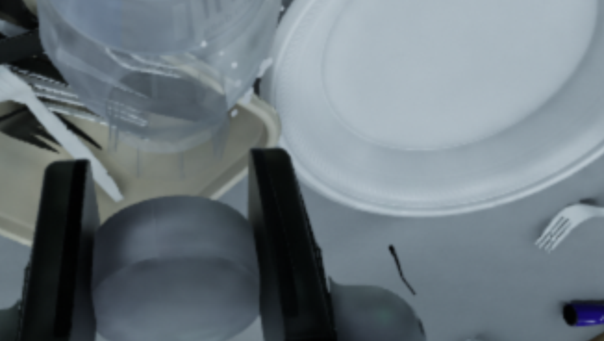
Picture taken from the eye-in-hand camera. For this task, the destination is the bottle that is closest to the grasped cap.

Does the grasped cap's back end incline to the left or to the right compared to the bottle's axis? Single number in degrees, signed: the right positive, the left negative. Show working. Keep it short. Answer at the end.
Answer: Leading end at (173,247)
10 mm back along its center line: (176,298)
If it were straight, that would be at (176,298)
The difference has a component of 0.2 px to the right
At about 6.1 px/mm, that's 0.2 / 6.1 = 0.0 mm
Its back end leans asin(0.0 / 10) = 0° that way
Answer: 0
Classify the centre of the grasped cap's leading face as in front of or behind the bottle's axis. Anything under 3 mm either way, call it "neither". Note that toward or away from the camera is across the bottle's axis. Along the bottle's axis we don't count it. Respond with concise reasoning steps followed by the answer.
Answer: Leading end at (173,247), bottle at (168,141)
Gap along the axis ≈ 20.9 mm
Pushed straight on, it lands at (167,160)
Its miss has a component of 18.7 px away from the viewer
Scale that way ≈ 3.56 px/mm
Offset = 18.7 / 3.56 = 5.3 mm
Answer: Behind
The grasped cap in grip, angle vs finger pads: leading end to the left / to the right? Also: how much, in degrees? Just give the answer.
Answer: 1° left
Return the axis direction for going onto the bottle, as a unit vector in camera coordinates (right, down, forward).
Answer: [-0.11, -0.62, 0.78]
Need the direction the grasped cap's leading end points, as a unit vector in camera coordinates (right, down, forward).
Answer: [-0.11, -0.63, 0.77]
